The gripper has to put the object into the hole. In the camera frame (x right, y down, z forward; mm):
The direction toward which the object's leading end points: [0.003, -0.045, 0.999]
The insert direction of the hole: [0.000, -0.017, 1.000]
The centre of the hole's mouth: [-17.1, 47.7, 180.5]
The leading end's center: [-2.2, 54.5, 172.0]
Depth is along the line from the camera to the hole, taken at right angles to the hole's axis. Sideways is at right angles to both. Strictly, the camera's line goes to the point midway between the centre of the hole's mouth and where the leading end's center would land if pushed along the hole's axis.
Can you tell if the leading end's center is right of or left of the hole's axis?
right
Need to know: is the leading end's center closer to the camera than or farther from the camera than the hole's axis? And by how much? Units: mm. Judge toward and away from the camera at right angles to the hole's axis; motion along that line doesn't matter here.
farther, 4.0 mm
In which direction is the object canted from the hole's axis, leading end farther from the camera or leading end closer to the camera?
closer
